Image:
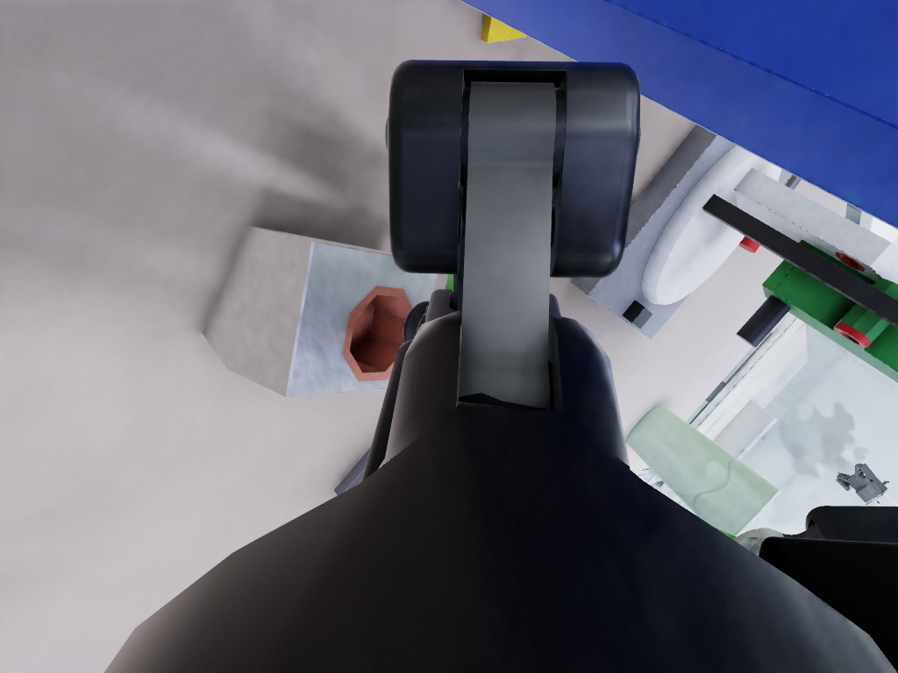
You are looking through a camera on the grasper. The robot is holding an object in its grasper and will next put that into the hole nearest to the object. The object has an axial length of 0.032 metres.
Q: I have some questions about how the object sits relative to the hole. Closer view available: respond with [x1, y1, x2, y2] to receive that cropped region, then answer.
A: [270, 220, 480, 430]
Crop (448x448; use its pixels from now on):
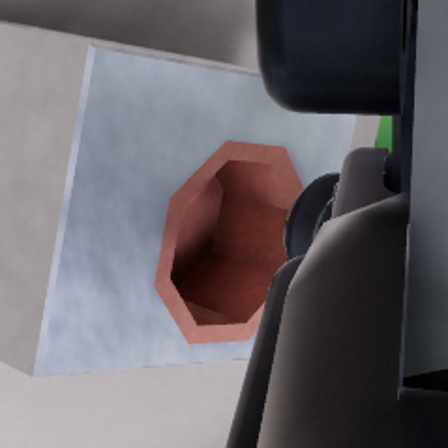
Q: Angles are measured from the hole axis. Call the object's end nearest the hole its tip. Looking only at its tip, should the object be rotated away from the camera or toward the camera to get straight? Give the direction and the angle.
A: Toward the camera, 4°
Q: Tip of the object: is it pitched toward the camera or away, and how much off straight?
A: Away, 4°
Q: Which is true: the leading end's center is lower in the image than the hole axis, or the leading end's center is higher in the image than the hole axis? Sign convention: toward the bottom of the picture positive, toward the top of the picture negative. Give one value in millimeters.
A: -6
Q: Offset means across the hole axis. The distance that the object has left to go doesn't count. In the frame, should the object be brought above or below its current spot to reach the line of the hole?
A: Below
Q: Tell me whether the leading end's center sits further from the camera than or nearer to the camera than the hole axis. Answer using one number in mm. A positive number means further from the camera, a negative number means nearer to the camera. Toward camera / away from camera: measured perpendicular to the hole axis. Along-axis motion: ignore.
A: 3
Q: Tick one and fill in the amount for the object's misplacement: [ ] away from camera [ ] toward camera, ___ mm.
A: Away from camera, 3 mm
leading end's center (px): [316, 225]
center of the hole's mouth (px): [237, 244]
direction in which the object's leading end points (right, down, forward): [-0.73, -0.23, 0.64]
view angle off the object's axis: 47 degrees
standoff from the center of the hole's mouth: 11 mm
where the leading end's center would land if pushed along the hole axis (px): [264, 209]
